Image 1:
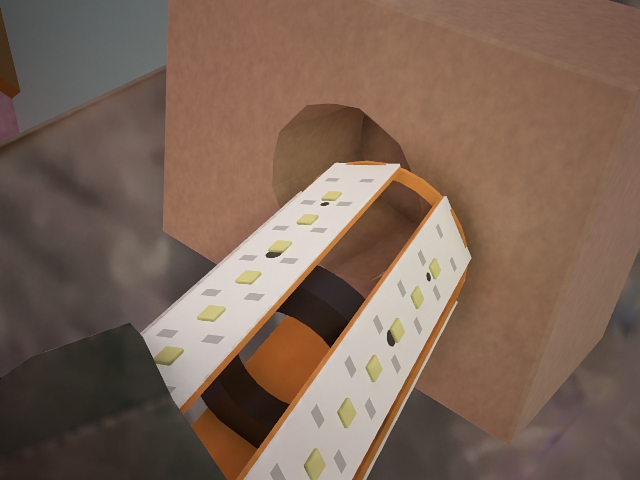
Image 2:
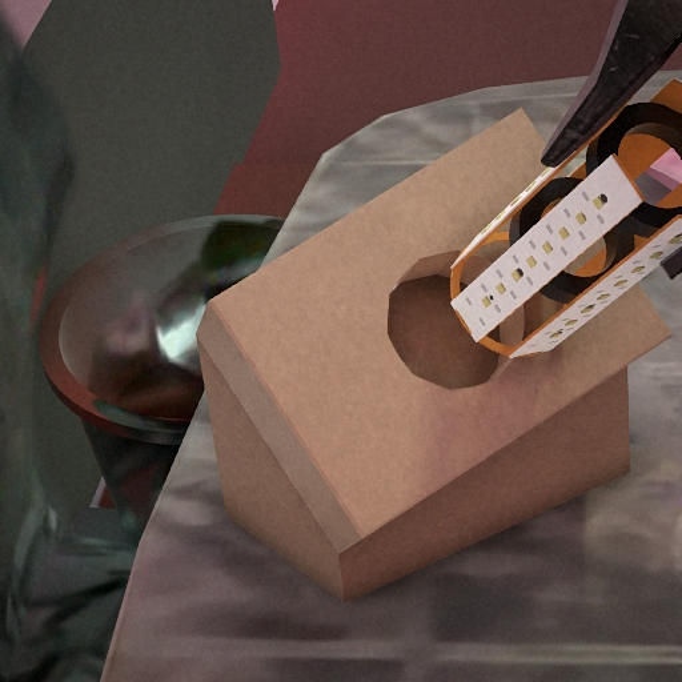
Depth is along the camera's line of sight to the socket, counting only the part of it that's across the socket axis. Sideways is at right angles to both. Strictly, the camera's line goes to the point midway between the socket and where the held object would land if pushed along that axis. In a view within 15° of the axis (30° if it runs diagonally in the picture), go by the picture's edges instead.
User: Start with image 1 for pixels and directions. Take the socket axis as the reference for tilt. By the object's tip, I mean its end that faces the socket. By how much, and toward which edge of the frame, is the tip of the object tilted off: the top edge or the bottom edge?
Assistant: 10° toward the top edge
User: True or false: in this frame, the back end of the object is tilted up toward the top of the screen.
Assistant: False
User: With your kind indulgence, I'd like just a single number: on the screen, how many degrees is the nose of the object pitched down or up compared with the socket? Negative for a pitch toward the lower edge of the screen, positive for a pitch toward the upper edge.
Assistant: +10°
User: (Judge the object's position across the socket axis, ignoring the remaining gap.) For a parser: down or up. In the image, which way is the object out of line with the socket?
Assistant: down
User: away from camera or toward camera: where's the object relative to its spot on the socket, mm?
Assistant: toward camera, 8.7 mm
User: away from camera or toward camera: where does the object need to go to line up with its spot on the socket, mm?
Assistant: away from camera, 8.7 mm
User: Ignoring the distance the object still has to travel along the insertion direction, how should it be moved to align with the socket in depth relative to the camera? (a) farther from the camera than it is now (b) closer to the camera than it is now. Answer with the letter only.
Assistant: a
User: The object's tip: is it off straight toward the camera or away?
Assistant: Away, by 12°.
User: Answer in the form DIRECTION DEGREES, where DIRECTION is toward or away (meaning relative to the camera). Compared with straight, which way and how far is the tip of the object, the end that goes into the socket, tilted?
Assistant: away 12
